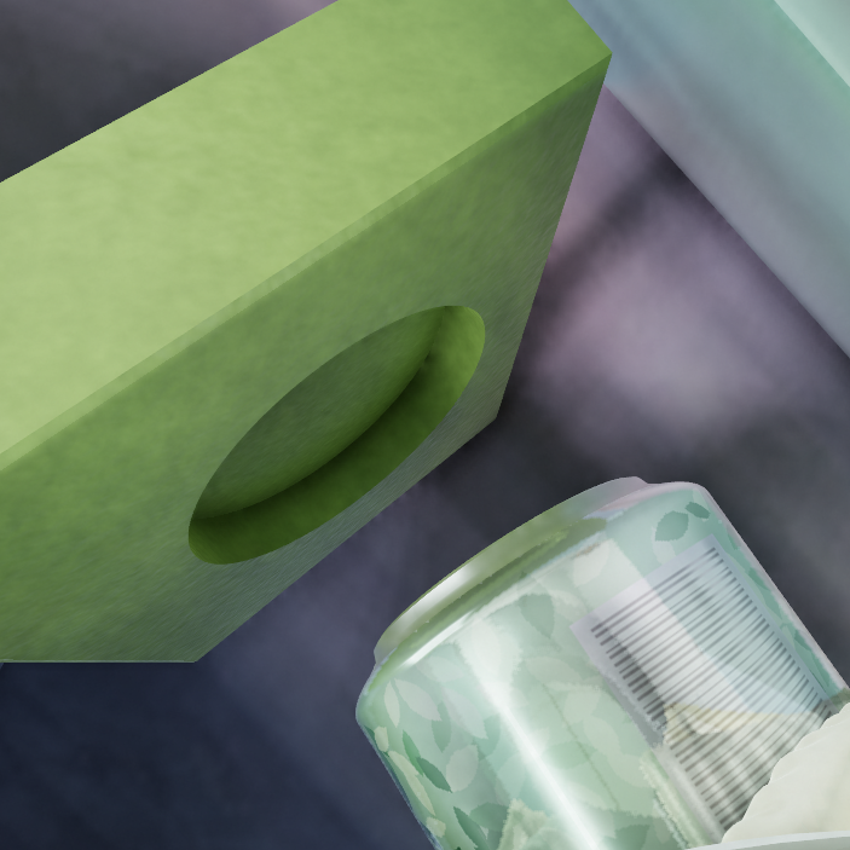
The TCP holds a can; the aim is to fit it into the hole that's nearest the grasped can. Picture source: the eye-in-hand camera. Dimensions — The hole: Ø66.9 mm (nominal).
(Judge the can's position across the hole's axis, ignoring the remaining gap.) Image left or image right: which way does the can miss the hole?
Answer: Image right
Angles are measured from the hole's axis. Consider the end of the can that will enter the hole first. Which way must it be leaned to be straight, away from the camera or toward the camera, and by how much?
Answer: Toward the camera, 8°
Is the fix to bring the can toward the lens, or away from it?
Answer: Away from the lens, 16 mm.
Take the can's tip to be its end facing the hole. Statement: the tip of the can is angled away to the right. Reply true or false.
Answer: true
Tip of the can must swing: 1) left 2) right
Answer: 1
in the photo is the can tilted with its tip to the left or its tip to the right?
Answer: right
